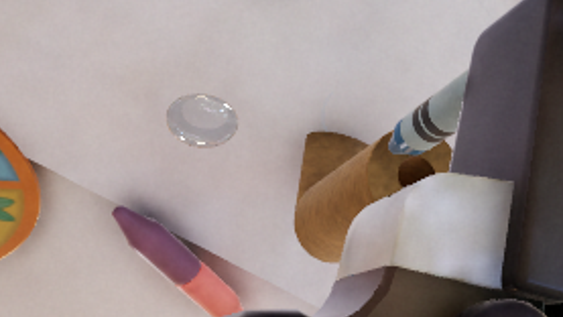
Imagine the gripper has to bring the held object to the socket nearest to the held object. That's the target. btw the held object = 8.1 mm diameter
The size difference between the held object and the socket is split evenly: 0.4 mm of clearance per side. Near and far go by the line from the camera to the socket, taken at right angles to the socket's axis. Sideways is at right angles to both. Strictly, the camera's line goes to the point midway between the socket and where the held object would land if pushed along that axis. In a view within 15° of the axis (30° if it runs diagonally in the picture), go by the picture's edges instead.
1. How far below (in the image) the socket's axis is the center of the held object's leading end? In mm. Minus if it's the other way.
-7.6
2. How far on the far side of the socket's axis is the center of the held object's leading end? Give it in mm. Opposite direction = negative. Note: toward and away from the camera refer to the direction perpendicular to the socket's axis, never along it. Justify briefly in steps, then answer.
Leading end at (394,148), socket at (417,176)
Gap along the axis ≈ 2.8 mm
Pushed straight in, it lands at (388,151)
Its miss has a component of 11.7 px closer to the camera
Scale that way ≈ 4.26 px/mm
Offset = 11.7 / 4.26 = 2.7 mm
=> -2.7
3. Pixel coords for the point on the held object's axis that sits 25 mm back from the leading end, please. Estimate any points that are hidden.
(448,110)
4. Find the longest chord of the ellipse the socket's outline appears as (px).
41 px
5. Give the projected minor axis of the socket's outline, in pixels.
37 px
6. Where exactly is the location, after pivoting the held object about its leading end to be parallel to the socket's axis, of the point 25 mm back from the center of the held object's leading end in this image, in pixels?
(450,111)
